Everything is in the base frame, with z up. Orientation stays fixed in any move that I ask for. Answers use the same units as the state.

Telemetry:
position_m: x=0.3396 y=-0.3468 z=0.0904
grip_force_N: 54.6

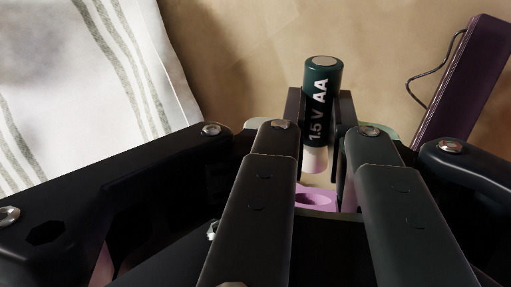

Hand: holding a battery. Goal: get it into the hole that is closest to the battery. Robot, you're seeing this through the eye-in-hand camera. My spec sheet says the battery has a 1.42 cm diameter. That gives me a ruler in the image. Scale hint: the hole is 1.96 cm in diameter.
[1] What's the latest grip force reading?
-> 54.6 N
